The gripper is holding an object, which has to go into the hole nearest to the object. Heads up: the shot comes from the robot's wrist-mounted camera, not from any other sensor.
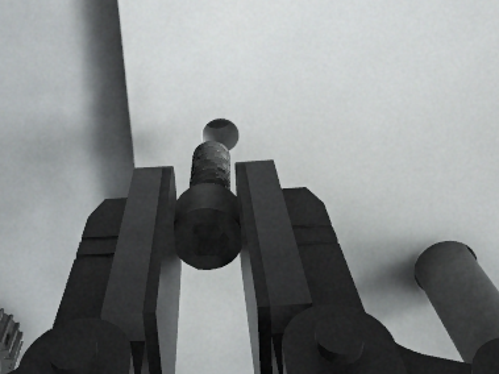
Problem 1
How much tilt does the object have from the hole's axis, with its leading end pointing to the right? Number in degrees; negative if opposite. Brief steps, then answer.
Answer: Leading end at (211, 157)
20 mm back along its center line: (208, 212)
If it were straight, that would be at (216, 210)
The difference has a component of 8.1 px to the left
At about 5.54 px/mm, that's 8.1 / 5.54 = 1.5 mm
Its rear end leans asin(1.5 / 20) = 4° that way, so its leading end points to the right
=> 4

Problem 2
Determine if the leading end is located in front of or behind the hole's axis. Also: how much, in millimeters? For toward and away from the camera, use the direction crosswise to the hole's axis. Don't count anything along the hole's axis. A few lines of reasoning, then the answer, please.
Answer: Leading end at (211, 157), hole at (220, 136)
Gap along the axis ≈ 18.5 mm
Pushed straight in, it lands at (207, 120)
Its miss has a component of 16.9 px toward the viewer
Scale that way ≈ 3.77 px/mm
Offset = 16.9 / 3.77 = 4.5 mm
=> 4.5 mm in front
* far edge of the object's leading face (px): (213, 173)
